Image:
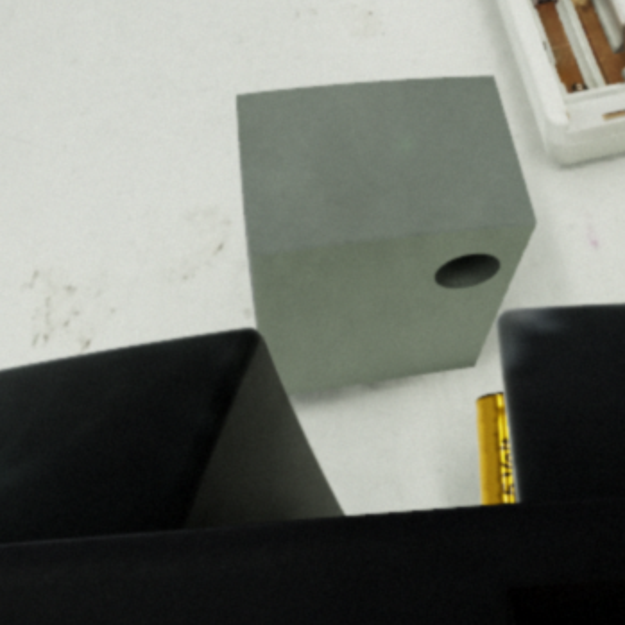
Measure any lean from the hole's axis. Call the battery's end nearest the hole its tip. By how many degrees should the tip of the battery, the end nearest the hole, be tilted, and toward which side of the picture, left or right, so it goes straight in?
10.9° to the left
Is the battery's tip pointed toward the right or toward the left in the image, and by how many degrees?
Toward the right, 10.9°
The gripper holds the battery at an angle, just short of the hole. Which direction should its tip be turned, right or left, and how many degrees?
Left, 10.9 degrees
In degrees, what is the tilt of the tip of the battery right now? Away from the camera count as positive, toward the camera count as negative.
-5.5°
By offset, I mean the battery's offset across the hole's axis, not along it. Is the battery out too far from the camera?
Yes
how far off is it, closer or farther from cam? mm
farther, 2 mm
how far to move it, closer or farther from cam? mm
closer, 2 mm
